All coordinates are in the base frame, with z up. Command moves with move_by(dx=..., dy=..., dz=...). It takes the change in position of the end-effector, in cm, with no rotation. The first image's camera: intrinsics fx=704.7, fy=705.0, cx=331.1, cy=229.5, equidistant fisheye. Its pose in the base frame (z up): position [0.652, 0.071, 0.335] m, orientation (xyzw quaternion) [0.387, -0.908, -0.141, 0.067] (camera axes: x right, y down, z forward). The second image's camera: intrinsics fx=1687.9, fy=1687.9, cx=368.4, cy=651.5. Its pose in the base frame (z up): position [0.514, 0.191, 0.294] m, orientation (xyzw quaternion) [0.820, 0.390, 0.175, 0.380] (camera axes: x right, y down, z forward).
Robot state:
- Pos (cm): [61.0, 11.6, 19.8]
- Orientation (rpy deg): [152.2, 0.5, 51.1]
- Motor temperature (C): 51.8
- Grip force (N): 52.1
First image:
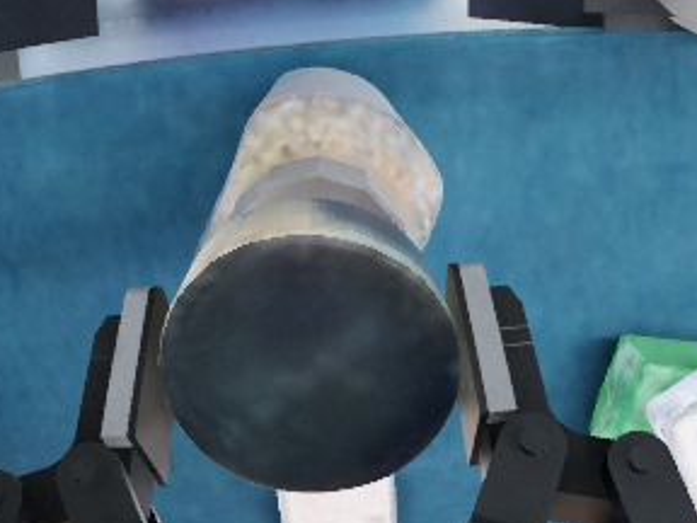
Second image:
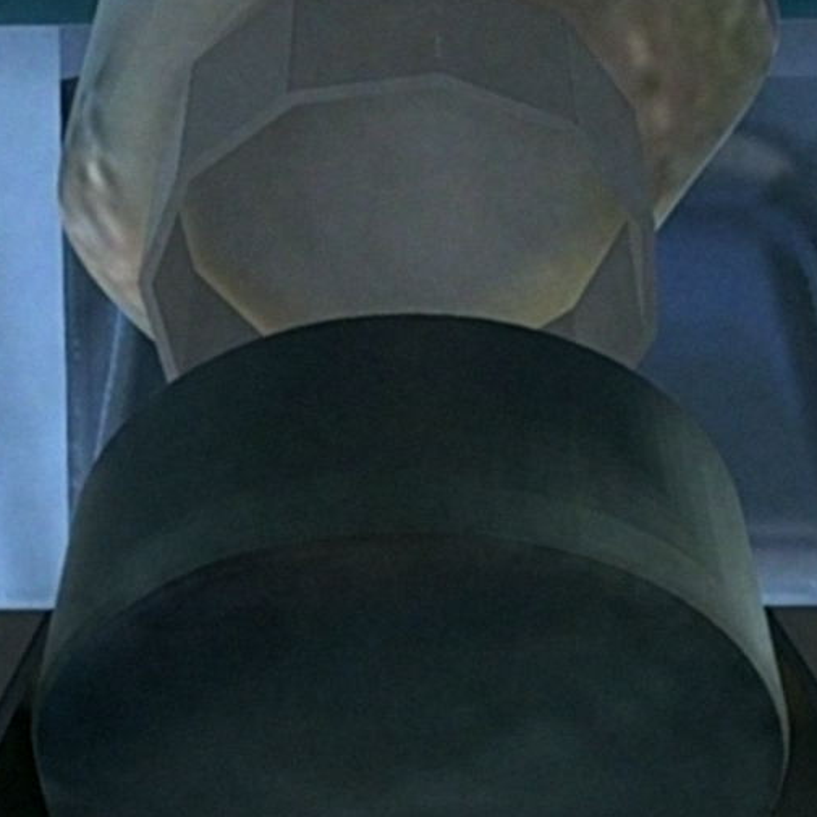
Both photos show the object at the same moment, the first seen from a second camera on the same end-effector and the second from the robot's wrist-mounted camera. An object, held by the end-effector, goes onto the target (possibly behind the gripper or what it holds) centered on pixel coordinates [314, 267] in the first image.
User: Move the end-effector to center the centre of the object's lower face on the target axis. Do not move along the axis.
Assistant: move_by(dx=-0.1, dy=0.0, dz=0.0)

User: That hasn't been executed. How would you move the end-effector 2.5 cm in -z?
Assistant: move_by(dx=0.0, dy=0.0, dz=-2.5)
